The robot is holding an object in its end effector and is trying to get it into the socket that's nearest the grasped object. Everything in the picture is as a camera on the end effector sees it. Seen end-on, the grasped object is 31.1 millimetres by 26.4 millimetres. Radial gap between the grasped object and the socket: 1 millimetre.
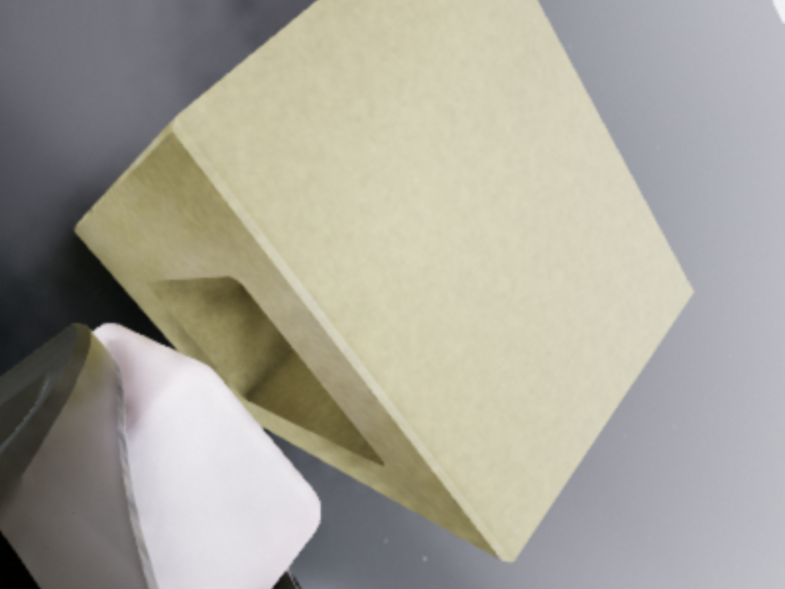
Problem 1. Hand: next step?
Twist the object 6° anticlockwise, as seen from its rear end. Then guide it straight in.

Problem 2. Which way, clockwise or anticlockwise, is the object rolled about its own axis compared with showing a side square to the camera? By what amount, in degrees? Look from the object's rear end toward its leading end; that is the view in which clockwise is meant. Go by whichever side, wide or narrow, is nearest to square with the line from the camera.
32° clockwise

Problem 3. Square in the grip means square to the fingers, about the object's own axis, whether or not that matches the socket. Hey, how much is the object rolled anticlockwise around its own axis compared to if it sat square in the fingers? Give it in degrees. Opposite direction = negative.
1

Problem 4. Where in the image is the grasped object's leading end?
[203, 396]

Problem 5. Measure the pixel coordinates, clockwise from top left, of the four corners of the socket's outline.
[143, 281], [235, 275], [390, 470], [244, 399]

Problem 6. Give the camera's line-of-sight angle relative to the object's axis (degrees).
82

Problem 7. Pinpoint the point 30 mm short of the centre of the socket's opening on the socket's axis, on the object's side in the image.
[79, 524]

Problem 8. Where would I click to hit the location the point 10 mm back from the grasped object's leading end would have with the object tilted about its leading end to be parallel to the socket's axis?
[150, 451]

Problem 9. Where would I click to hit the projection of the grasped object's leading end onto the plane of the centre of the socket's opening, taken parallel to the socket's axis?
[241, 356]
